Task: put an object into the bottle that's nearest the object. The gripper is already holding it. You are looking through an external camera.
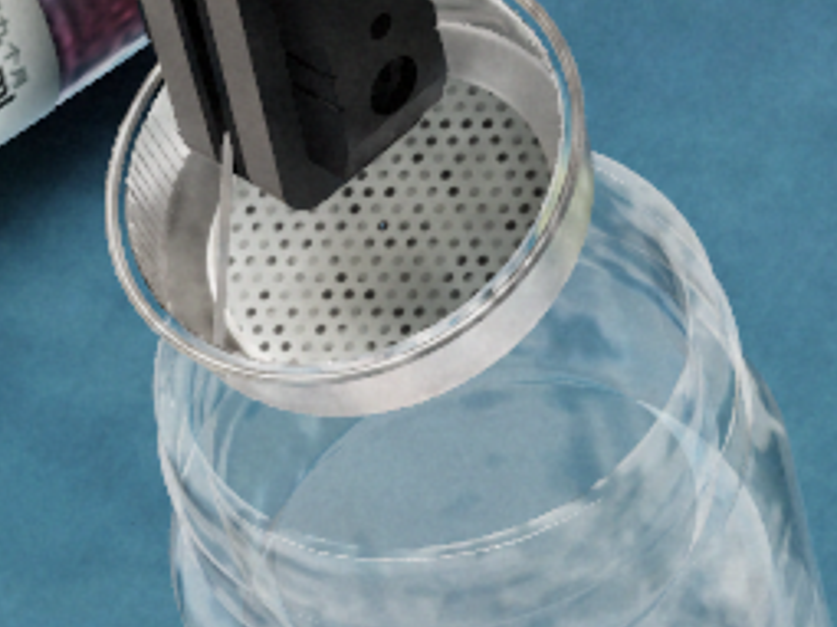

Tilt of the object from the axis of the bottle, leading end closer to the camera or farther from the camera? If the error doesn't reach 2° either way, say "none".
Farther
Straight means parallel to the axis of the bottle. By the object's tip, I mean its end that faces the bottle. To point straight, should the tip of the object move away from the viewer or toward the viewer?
toward
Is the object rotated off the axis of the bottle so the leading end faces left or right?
Right
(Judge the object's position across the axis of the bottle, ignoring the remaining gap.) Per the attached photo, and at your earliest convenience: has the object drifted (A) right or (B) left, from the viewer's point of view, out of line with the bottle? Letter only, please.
B
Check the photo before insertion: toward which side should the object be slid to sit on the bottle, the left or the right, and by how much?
The right, 1.7 mm
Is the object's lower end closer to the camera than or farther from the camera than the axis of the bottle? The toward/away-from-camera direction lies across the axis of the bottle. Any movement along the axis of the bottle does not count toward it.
Farther
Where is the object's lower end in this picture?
(384, 228)
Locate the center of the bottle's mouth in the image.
(433, 342)
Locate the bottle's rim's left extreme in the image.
(181, 412)
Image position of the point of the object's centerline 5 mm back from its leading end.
(368, 203)
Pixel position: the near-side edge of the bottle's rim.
(487, 533)
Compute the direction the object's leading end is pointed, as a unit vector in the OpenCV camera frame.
[0.30, 0.43, 0.85]
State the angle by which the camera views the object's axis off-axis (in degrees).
36
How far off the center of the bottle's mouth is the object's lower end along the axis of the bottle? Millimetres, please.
13.7 mm
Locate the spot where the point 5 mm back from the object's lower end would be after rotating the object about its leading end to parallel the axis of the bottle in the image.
(375, 195)
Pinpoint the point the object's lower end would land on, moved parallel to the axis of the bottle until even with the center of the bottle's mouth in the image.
(408, 314)
